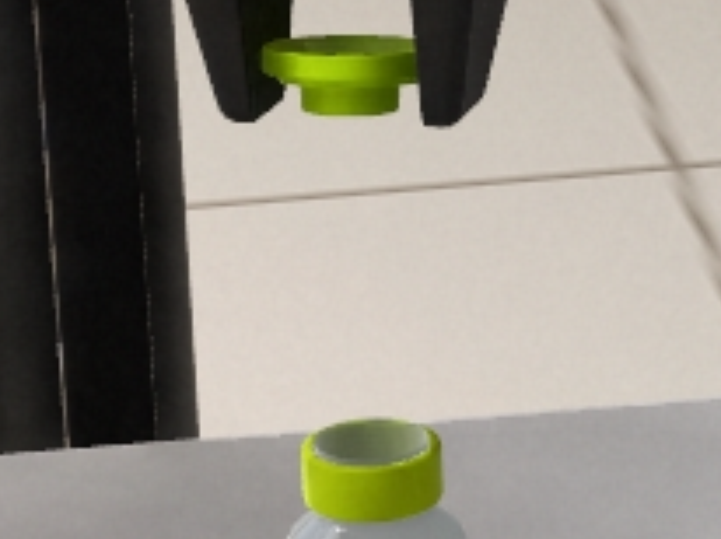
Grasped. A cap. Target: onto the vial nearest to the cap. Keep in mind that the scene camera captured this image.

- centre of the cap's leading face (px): (350, 111)
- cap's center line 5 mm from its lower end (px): (349, 59)
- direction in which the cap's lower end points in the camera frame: [0.00, 0.98, 0.21]
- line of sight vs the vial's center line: 68.2 degrees
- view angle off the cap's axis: 82.9 degrees
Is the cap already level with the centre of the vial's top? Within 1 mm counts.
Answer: no
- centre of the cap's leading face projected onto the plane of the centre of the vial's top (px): (365, 452)
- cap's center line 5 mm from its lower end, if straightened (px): (347, 61)
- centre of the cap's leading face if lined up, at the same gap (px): (356, 102)
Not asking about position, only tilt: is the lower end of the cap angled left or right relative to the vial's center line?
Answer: left
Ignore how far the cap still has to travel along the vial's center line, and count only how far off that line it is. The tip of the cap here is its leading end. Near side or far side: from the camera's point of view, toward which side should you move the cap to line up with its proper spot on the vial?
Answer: Far side
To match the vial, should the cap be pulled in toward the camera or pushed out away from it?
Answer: Pushed out
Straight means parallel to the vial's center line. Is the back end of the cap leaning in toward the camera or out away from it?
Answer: away
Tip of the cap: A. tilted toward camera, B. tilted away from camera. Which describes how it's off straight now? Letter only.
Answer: A
